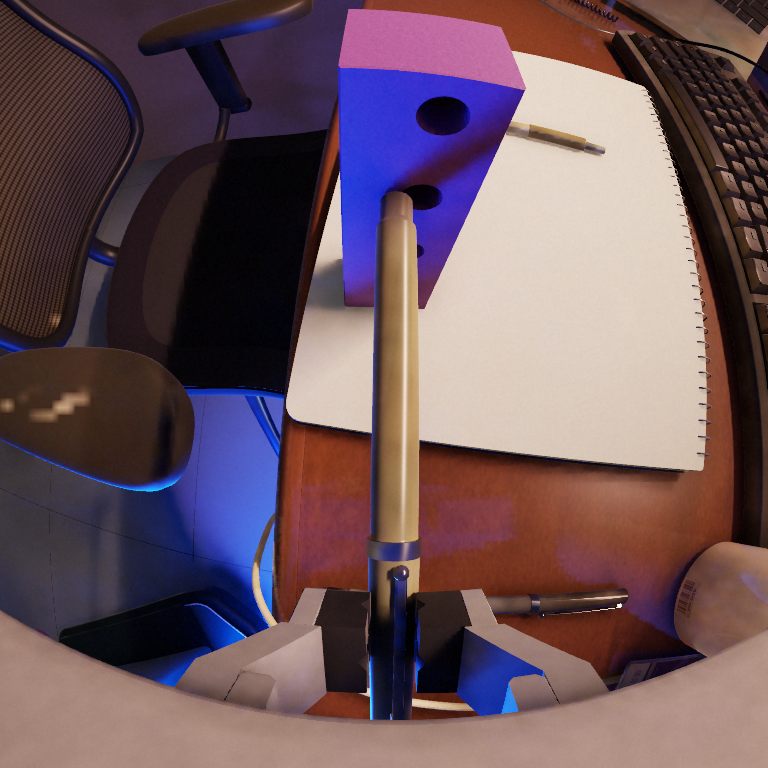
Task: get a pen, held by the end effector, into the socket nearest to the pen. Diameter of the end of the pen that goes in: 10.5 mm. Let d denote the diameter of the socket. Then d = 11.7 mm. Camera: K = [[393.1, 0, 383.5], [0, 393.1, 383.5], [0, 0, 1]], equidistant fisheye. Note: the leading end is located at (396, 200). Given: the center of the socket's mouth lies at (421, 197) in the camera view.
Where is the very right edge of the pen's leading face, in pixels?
(412, 200)
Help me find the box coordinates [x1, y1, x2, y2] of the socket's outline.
[400, 184, 442, 210]
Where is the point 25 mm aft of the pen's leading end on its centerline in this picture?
(396, 279)
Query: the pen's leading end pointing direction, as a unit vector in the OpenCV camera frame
[0.01, -0.98, 0.20]
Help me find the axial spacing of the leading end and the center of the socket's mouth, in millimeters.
0.8
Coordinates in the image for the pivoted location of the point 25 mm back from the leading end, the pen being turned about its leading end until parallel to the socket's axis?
(396, 279)
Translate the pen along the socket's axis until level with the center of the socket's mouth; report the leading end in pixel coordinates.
(396, 198)
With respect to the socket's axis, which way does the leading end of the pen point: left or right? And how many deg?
0 deg
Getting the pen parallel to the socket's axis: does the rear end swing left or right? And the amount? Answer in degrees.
0 deg
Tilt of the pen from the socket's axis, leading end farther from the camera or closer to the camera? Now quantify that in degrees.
0 deg
